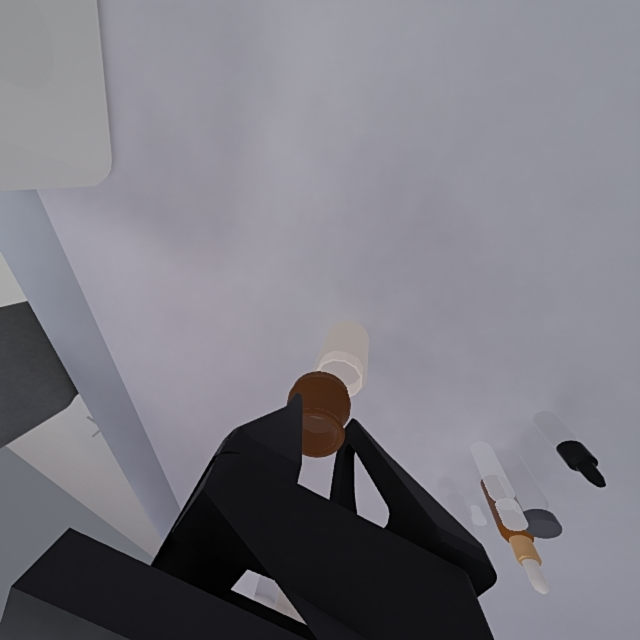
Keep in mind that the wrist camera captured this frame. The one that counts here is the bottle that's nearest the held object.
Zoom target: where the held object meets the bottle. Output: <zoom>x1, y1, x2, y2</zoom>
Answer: <zoom>270, 320, 410, 460</zoom>
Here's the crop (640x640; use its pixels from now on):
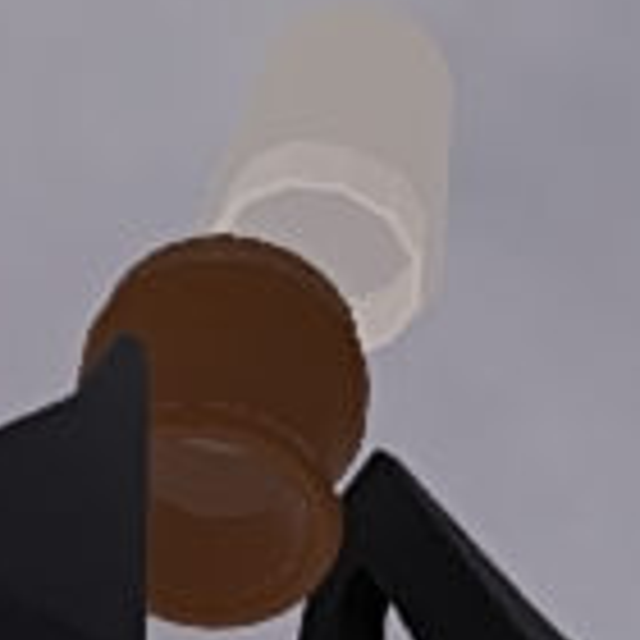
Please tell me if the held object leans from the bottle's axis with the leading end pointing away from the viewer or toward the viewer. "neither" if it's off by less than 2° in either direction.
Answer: away
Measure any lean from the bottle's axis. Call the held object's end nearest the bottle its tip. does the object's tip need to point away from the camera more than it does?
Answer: no
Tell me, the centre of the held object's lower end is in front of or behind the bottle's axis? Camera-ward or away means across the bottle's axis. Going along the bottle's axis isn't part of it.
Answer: behind
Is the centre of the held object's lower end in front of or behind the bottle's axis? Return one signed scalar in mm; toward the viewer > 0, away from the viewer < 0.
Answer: -4
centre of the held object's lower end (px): (229, 347)
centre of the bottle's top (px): (313, 271)
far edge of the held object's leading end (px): (204, 448)
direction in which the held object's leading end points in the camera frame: [0.10, -0.33, 0.94]
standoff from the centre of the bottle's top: 18 mm
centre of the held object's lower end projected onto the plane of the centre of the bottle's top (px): (252, 272)
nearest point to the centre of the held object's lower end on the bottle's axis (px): (295, 347)
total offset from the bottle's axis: 10 mm
